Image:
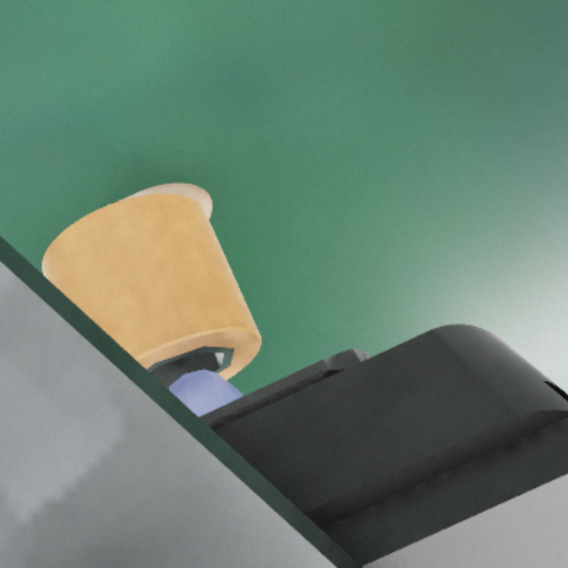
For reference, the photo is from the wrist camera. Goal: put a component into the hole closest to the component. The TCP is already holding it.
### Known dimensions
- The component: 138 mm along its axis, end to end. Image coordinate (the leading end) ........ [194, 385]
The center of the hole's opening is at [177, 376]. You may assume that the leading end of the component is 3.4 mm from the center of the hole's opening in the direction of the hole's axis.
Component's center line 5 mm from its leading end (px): [201, 407]
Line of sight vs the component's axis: 59°
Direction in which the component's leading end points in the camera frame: [-0.31, -0.72, 0.61]
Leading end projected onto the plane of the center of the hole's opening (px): [187, 369]
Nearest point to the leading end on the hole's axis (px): [184, 392]

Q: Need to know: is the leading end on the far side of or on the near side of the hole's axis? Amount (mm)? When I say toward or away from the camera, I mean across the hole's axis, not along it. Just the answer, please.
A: Near side, 1.7 mm

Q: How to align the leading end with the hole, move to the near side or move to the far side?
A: Far side

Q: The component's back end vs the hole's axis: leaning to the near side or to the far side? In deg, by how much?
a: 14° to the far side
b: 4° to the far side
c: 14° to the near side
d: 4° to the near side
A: c

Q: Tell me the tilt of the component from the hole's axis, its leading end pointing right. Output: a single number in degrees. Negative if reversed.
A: 3
